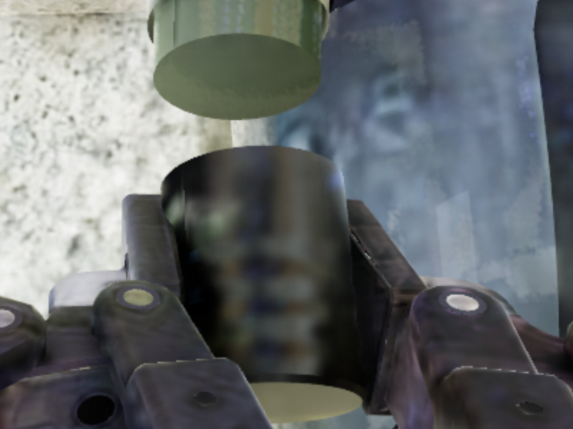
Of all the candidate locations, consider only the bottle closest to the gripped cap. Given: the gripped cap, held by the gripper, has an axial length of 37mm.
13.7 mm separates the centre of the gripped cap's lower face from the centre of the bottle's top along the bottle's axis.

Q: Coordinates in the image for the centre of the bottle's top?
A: (235, 80)

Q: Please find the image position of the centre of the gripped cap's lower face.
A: (250, 187)

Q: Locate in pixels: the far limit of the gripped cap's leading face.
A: (249, 222)

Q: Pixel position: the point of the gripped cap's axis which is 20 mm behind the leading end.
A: (258, 298)

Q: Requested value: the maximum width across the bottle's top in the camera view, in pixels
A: 169

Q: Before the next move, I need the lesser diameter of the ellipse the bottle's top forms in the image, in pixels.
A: 87

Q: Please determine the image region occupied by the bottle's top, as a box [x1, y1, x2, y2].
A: [152, 33, 322, 120]

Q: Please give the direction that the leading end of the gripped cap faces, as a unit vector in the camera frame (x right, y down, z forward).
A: [0.02, -0.90, 0.43]

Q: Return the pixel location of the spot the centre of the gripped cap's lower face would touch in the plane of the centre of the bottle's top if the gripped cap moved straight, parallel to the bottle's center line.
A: (250, 117)

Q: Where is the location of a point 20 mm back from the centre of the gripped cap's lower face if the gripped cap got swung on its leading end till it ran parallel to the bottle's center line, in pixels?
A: (249, 298)

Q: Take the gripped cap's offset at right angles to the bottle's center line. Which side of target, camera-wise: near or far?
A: Far.

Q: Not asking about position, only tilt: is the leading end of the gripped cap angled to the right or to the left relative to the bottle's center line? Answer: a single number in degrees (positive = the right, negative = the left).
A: -4

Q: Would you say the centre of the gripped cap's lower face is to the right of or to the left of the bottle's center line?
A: Right

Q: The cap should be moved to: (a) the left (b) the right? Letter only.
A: a
